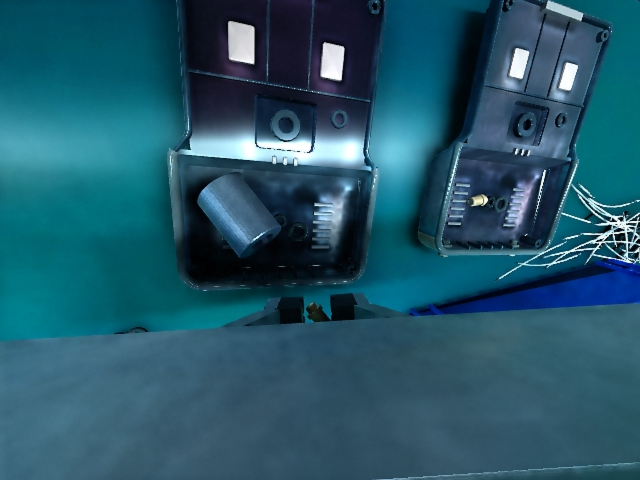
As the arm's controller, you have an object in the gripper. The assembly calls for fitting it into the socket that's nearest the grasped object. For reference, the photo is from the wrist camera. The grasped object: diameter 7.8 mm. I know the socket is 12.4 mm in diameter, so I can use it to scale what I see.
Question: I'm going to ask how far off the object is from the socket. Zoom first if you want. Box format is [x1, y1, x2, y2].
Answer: [220, 210, 340, 330]
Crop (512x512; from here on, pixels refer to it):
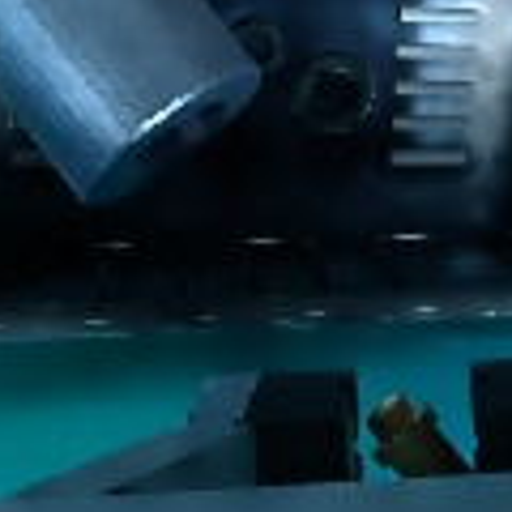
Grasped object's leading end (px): [380, 406]
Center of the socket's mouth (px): [176, 139]
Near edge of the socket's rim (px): [168, 128]
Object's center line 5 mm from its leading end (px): [411, 443]
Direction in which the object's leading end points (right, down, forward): [-0.64, -0.77, 0.03]
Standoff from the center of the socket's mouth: 34.2 mm
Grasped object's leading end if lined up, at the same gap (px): [388, 406]
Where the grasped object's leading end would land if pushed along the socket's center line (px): [178, 149]
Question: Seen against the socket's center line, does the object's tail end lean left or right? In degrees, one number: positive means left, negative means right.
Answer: -1
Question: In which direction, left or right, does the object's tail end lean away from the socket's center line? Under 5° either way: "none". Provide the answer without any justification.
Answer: none
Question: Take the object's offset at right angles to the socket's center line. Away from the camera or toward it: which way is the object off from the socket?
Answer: away
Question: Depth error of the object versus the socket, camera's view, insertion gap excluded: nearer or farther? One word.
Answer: farther
